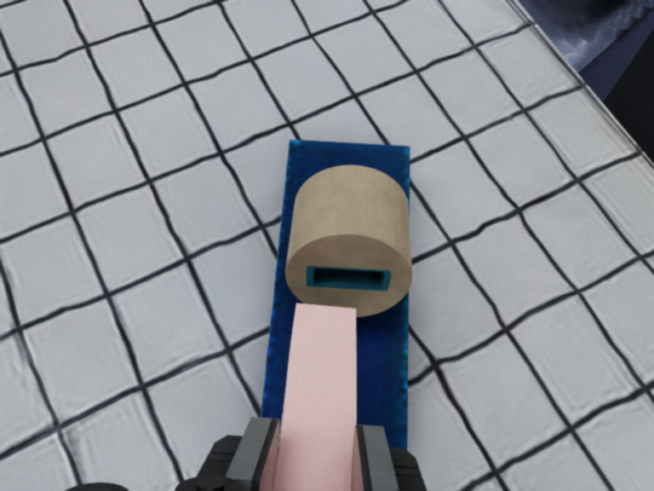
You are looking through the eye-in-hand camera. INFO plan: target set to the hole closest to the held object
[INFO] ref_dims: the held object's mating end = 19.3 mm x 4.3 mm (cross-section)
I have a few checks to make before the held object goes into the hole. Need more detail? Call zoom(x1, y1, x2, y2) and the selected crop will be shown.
zoom(160, 161, 490, 491)
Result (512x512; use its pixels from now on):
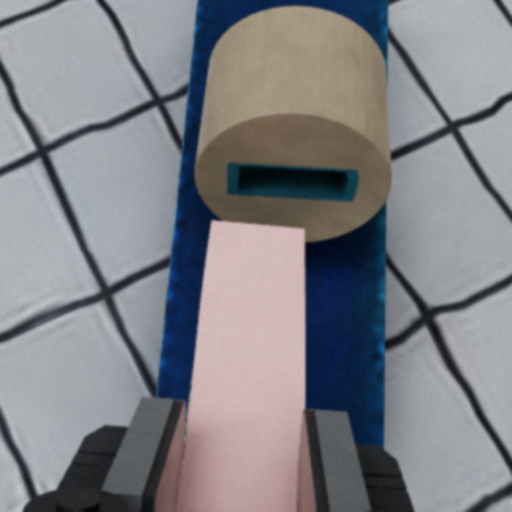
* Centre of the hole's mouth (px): (292, 182)
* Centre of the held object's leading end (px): (258, 229)
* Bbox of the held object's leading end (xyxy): [211, 220, 305, 239]
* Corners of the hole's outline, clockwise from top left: (237, 165), (349, 172), (345, 198), (237, 192)
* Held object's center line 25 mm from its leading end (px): (250, 331)
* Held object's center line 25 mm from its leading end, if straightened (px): (250, 336)
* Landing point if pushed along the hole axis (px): (262, 163)
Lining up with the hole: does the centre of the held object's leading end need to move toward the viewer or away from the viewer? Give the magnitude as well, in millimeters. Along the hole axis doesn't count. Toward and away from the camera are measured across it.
5.6 mm away
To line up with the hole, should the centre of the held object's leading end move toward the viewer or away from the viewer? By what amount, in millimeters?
5.6 mm away
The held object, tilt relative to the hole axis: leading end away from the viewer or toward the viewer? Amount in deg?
4° away
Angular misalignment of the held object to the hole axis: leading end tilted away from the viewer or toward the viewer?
Away
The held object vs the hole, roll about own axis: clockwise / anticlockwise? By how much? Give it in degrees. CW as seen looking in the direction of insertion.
1° clockwise
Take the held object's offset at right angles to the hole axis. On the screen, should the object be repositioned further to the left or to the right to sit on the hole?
It should be repositioned further to the right.
